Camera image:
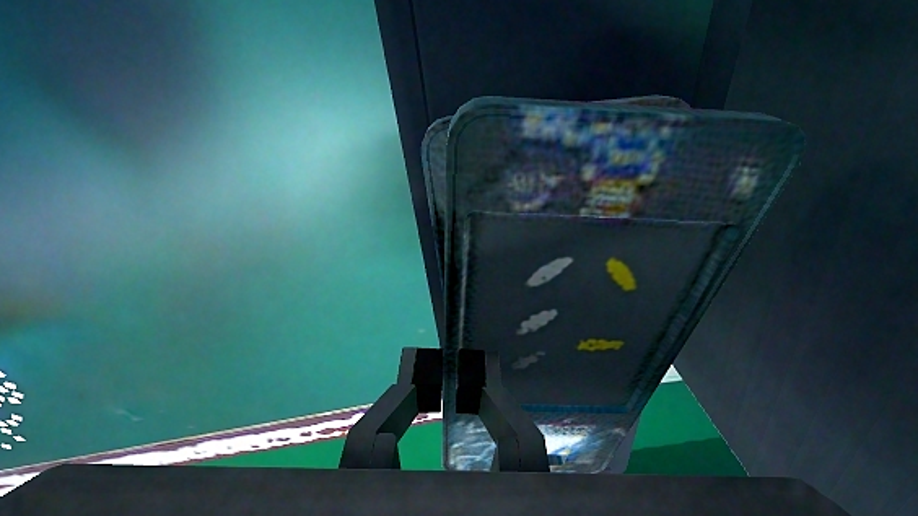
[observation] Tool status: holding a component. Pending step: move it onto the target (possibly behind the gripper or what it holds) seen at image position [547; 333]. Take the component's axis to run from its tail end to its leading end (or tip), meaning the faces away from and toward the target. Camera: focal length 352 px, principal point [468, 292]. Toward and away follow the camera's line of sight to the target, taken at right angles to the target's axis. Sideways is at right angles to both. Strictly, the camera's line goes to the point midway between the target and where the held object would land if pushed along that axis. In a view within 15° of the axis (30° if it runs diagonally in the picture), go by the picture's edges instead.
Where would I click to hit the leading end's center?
[551, 347]
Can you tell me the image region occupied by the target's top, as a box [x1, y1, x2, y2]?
[414, 92, 704, 455]
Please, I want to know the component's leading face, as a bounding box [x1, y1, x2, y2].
[442, 92, 793, 456]
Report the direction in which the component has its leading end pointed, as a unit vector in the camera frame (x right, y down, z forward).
[-0.01, -0.63, 0.78]
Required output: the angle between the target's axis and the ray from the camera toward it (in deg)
42.0 degrees
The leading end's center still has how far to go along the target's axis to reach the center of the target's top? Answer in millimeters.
13.7 mm
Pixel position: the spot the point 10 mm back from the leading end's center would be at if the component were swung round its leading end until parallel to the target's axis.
[557, 365]
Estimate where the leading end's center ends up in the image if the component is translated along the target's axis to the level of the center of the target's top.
[544, 326]
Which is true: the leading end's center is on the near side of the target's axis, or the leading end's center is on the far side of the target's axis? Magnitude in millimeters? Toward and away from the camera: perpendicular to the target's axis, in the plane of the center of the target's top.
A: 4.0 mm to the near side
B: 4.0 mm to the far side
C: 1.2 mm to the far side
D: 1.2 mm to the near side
A
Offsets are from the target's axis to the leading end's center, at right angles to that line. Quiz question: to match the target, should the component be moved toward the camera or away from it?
Away from it
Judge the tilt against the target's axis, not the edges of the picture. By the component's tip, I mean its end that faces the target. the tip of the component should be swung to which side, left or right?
left
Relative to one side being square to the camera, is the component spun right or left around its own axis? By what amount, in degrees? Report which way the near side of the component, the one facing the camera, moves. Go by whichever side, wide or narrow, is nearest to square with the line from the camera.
right, 21.2 degrees
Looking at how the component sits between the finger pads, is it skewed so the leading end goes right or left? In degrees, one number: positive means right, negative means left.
-0.3
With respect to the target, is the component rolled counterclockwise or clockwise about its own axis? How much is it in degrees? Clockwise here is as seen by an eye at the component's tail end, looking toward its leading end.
clockwise, 8.2 degrees
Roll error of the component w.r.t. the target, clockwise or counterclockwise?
clockwise
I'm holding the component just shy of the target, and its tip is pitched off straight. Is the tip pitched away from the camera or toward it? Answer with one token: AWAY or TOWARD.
TOWARD
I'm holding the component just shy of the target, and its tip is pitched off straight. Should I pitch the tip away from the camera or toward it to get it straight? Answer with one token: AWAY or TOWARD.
AWAY
